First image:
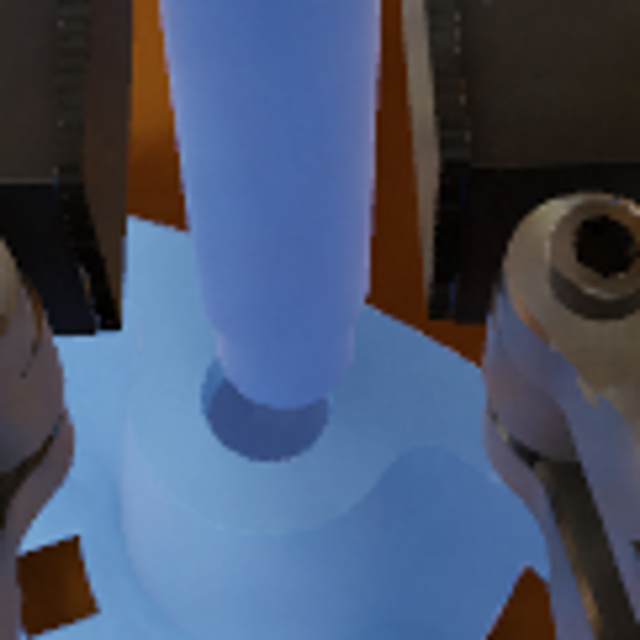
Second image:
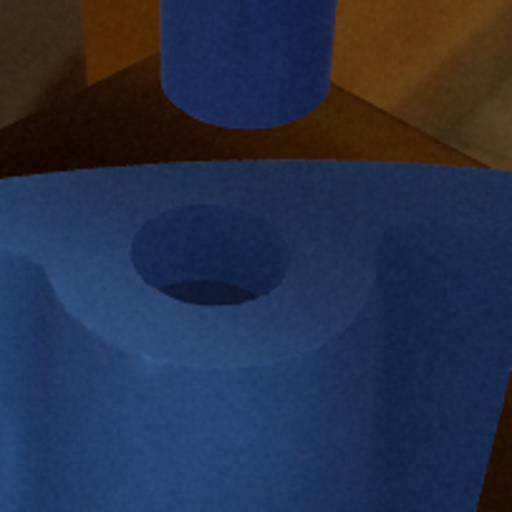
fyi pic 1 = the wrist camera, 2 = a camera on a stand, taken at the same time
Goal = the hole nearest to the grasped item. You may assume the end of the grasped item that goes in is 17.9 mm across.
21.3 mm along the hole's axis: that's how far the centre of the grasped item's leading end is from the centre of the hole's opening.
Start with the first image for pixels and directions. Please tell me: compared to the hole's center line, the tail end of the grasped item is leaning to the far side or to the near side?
far side
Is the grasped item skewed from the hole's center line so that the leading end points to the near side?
yes
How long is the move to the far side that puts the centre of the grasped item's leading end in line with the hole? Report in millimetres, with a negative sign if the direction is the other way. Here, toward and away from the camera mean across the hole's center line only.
0.6
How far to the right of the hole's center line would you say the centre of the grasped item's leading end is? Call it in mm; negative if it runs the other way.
2.8
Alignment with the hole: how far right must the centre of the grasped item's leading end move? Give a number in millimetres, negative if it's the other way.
-2.8
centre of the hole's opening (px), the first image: (267, 394)
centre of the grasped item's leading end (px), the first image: (285, 345)
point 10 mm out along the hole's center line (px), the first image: (266, 371)
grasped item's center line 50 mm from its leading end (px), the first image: (277, 157)
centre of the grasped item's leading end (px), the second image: (245, 89)
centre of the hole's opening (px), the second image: (210, 252)
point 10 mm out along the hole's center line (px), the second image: (215, 182)
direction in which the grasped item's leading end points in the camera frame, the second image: [-0.02, 0.71, 0.70]
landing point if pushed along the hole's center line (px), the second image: (232, 247)
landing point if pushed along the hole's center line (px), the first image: (287, 398)
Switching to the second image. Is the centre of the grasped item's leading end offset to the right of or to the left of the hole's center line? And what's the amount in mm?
right, 2.5 mm
